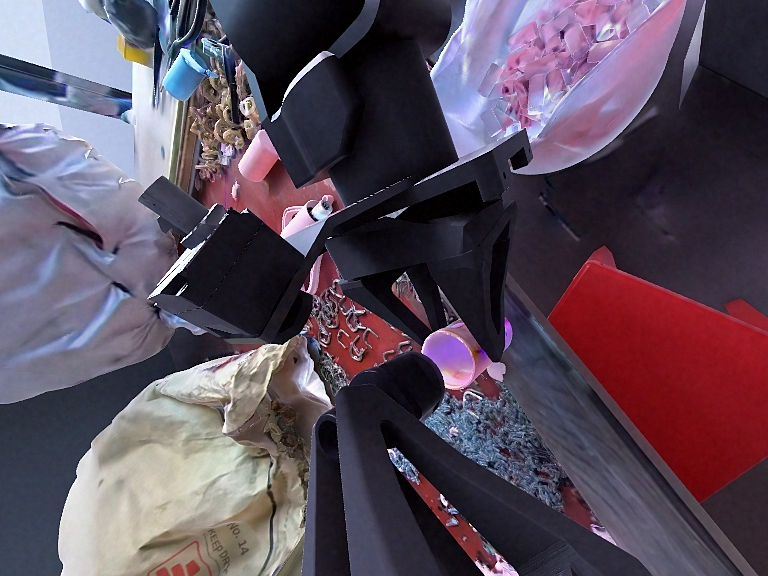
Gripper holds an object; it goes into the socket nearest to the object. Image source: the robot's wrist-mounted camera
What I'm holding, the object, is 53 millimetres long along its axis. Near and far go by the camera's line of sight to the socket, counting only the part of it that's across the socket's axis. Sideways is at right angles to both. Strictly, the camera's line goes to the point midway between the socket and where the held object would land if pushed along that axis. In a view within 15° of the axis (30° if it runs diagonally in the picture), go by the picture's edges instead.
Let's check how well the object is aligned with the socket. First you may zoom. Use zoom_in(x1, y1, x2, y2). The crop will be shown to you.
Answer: zoom_in(280, 270, 530, 520)
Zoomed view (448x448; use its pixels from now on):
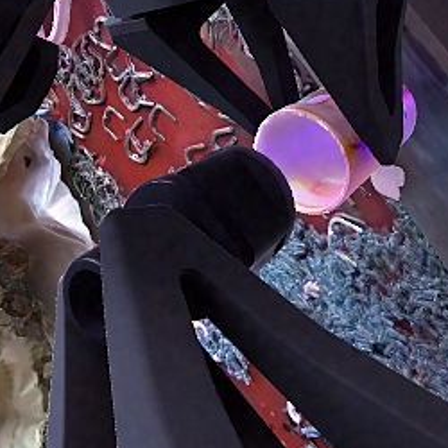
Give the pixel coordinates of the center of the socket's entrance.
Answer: (298,162)
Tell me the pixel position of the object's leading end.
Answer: (243,200)
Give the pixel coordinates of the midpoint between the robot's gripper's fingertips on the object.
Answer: (112,239)
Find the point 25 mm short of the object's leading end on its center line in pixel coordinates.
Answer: (187,238)
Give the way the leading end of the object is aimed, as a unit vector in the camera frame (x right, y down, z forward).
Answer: [0.55, -0.03, 0.84]
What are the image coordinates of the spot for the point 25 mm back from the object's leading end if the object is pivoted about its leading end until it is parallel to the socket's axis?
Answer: (176,248)
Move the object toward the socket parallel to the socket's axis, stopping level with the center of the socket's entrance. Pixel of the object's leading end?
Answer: (299,160)
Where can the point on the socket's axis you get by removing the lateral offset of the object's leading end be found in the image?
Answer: (242,202)
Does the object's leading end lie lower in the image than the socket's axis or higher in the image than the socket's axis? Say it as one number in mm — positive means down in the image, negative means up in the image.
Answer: -0.2
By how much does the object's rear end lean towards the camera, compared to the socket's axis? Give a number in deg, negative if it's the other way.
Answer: 10
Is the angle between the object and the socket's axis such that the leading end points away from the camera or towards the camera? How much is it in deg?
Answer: 10 degrees away
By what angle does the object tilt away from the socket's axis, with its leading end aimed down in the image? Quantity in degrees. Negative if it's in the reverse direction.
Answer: 1
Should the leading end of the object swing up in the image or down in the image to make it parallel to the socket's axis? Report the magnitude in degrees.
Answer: 1 degree up
